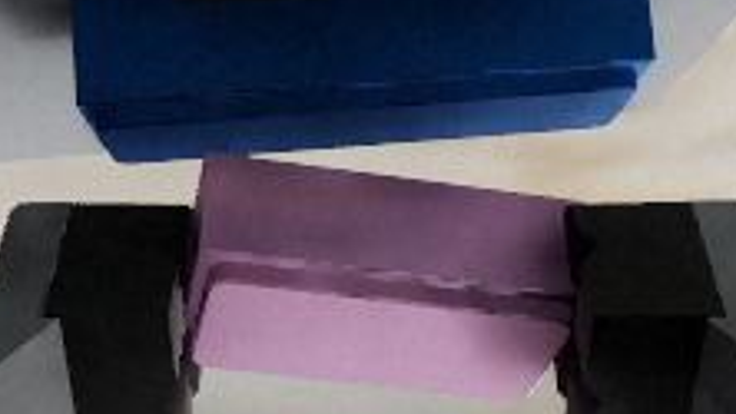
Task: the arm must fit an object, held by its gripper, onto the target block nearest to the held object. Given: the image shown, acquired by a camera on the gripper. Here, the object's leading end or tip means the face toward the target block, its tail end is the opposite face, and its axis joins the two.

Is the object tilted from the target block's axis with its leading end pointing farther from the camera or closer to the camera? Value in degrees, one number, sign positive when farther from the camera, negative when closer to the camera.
26
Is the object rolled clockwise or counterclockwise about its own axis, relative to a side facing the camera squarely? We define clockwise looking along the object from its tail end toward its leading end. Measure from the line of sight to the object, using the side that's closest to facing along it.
clockwise
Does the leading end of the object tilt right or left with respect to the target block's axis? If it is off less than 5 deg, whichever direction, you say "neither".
neither
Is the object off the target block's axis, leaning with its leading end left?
no
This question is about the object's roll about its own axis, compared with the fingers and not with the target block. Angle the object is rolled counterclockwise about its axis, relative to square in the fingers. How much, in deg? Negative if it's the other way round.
-13
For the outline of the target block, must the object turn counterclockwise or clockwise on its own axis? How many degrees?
12 deg counterclockwise
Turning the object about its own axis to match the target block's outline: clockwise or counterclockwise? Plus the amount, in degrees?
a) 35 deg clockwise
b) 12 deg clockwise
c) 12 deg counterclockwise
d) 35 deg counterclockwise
c
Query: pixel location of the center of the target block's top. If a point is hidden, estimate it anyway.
[364, 129]
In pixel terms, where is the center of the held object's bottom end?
[376, 231]
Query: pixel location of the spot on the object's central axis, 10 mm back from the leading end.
[377, 329]
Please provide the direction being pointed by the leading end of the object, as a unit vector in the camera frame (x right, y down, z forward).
[0.03, -0.83, 0.56]
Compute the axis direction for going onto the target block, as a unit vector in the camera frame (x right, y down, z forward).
[-0.08, -0.99, 0.14]
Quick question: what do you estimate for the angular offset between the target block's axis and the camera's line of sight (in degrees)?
76
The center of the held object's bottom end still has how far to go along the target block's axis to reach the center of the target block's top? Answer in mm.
9.2 mm
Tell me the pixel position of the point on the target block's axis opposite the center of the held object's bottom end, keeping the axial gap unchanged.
[373, 232]
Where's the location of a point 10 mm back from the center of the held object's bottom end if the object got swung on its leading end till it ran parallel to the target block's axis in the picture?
[386, 346]
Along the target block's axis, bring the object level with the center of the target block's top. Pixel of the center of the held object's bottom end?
[367, 127]
